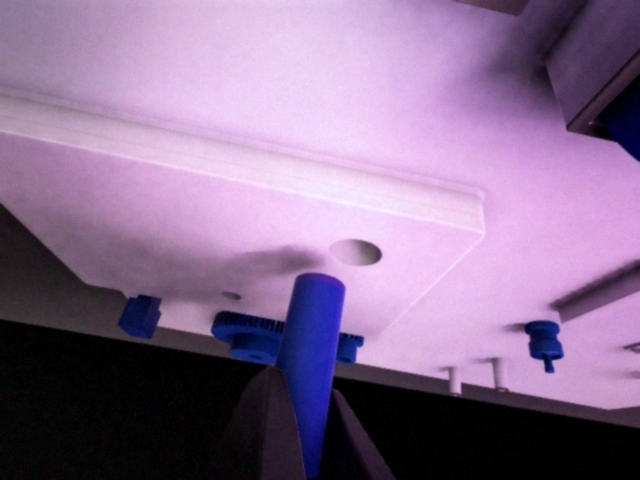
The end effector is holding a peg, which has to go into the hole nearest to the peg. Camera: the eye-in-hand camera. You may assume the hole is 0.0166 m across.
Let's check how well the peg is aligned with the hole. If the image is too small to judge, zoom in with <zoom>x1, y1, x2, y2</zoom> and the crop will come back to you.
<zoom>170, 170, 440, 440</zoom>
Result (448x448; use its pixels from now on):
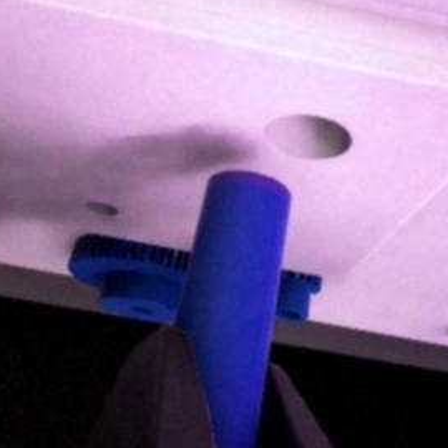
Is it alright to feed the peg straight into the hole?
No. Move the peg 9.5 mm right and 2.4 mm to the near side. Then push it straight in.
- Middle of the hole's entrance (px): (307, 139)
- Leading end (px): (249, 189)
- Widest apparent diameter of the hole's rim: 88 px
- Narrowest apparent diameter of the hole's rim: 44 px
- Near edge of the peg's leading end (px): (250, 170)
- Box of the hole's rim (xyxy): [263, 115, 351, 160]
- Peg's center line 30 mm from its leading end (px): (216, 358)
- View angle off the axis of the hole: 60°
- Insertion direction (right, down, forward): [0.14, -0.84, 0.52]
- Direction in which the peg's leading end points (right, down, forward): [0.18, -0.84, 0.52]
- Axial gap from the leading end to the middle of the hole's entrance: 10.9 mm
